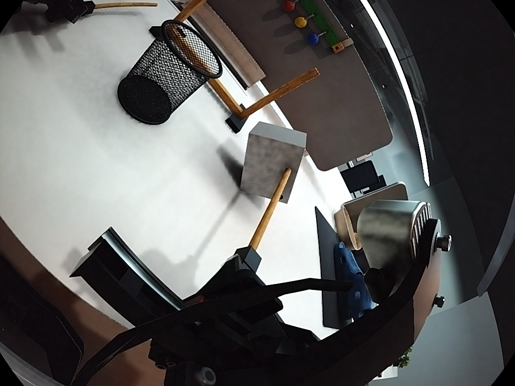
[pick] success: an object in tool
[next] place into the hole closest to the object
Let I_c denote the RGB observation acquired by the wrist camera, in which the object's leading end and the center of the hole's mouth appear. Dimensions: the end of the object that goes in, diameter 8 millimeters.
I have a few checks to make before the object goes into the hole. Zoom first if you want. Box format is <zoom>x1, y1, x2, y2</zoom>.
<zoom>230, 130, 330, 230</zoom>
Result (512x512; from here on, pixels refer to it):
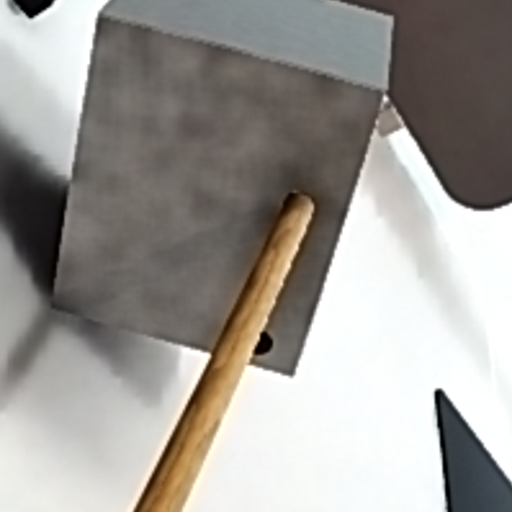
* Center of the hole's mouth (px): (298, 206)
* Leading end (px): (300, 204)
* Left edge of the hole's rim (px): (283, 202)
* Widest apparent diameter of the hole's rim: 32 px
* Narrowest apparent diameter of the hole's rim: 28 px
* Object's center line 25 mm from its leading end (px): (280, 246)
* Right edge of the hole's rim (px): (314, 209)
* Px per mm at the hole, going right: 3.6
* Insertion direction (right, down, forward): [0.23, -0.56, 0.80]
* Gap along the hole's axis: 1.7 mm
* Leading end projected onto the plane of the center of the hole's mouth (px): (300, 201)
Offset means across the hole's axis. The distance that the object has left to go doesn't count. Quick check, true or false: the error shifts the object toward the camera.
True
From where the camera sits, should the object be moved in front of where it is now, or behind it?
behind
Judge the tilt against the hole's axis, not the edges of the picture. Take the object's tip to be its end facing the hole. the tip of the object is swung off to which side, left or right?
right
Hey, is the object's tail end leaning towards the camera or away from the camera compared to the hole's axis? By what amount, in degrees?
1° towards
